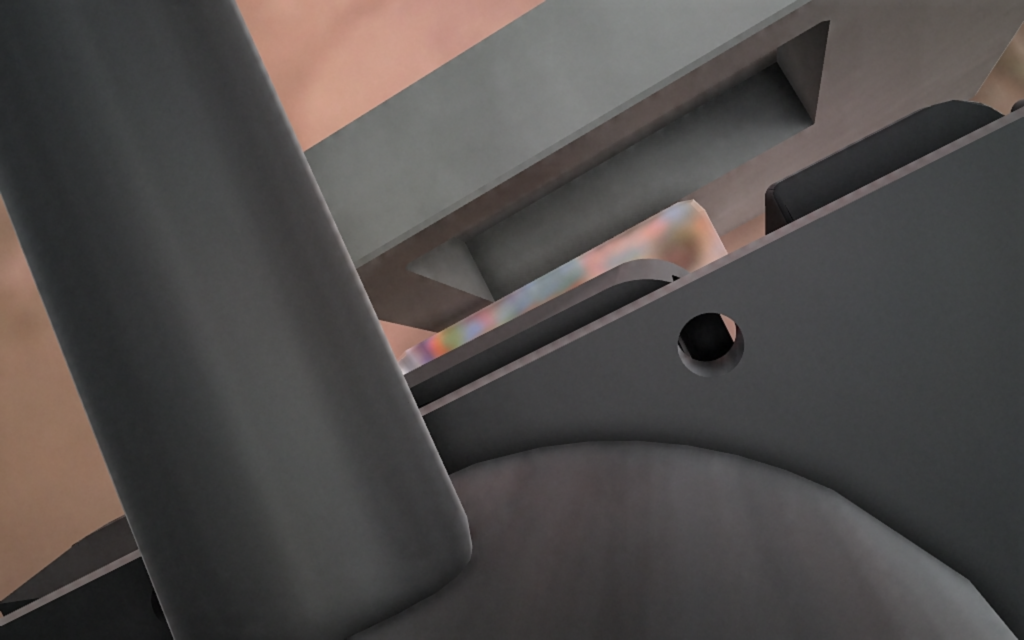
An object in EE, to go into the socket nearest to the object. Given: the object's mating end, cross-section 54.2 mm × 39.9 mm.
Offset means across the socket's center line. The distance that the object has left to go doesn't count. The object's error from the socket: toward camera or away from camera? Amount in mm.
Away from camera, 35.6 mm.
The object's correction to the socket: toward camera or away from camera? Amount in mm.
Toward camera, 35.6 mm.
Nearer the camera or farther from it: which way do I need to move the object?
Nearer the camera.
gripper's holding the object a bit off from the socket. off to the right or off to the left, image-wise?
to the left
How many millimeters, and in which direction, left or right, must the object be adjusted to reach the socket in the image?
16.7 mm, right
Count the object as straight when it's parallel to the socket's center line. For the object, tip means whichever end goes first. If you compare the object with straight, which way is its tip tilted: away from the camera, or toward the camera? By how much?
Away from the camera, 4 degrees
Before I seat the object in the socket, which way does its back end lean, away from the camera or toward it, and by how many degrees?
Toward the camera, by 4 degrees.
